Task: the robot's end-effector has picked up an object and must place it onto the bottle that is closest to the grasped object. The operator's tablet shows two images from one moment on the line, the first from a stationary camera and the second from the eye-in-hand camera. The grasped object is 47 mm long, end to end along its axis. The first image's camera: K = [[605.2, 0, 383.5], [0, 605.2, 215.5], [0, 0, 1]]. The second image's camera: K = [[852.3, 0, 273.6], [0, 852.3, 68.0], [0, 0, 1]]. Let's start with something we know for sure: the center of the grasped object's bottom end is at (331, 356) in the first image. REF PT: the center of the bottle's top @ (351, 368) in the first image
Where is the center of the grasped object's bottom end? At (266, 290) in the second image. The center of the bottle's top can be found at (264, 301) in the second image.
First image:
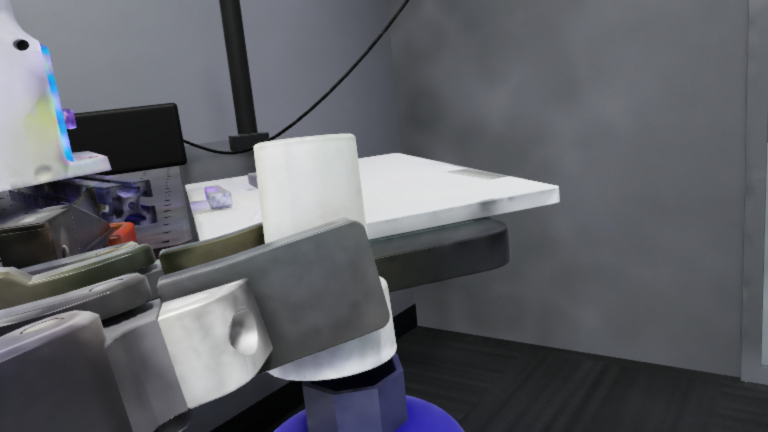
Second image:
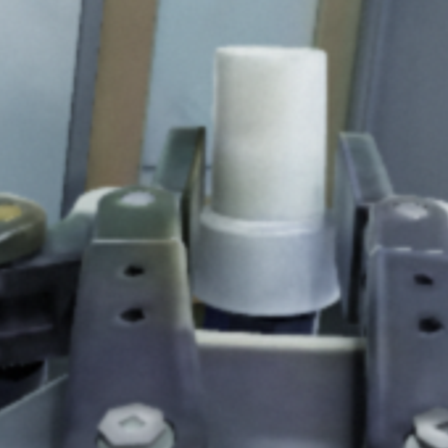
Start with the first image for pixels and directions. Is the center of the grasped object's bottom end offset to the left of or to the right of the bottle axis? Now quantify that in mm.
4.1 mm left
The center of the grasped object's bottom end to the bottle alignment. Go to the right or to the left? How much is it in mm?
4.1 mm right
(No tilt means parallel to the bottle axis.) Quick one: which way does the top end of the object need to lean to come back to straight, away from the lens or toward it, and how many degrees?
Toward the lens, 6°
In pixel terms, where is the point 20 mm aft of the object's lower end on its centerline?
(320, 265)
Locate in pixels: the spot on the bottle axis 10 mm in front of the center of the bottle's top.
(346, 326)
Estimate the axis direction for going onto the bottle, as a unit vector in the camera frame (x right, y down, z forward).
[0.10, 0.98, 0.20]
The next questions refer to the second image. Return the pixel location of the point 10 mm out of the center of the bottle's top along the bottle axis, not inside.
(270, 253)
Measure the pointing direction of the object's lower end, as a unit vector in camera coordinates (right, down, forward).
[-0.02, 1.00, 0.07]
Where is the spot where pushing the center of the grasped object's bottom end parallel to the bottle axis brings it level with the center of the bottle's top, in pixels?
(264, 309)
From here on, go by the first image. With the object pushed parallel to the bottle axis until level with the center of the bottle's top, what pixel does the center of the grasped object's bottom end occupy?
(333, 373)
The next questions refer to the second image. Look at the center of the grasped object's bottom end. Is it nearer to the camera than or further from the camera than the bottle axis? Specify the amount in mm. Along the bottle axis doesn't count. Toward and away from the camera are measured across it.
4.2 mm nearer
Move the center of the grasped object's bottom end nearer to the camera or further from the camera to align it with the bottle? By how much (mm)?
4.2 mm further
